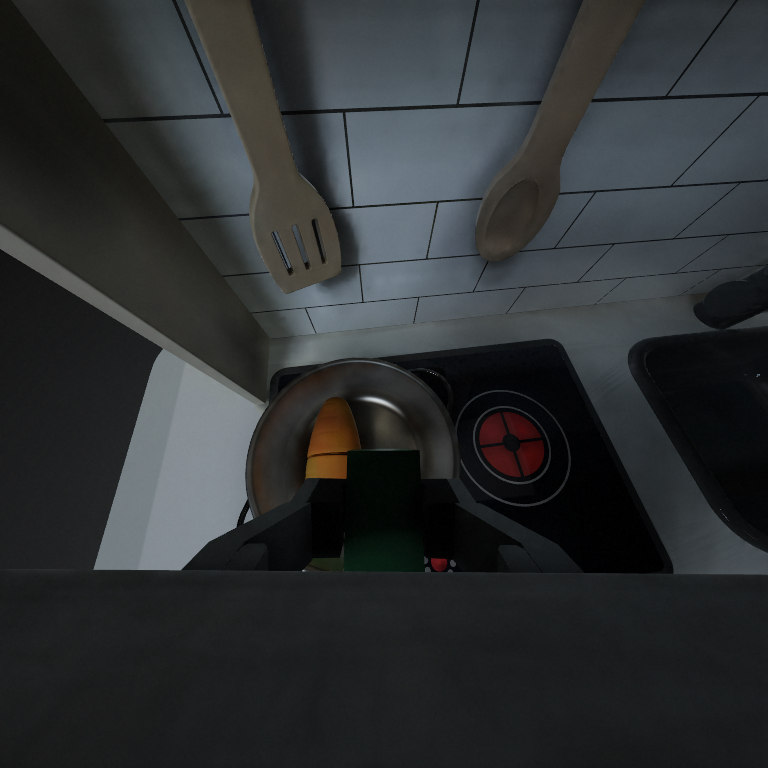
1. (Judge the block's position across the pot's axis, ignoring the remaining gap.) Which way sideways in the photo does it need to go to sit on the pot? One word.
left
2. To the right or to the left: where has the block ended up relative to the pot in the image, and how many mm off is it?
To the right, 13.9 mm
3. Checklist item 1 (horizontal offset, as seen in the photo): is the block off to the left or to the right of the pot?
Right
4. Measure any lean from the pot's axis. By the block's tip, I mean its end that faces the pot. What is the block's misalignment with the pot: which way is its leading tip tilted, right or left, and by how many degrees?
Left, 5 degrees
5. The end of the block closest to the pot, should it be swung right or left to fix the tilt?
It should be swung right.
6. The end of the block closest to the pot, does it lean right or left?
It leans left.
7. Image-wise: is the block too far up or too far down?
Too far down
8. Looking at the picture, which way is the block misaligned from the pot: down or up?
Down
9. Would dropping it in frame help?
No
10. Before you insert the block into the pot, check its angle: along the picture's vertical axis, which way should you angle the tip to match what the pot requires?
Down
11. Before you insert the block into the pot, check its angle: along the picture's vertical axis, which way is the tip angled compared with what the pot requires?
Up
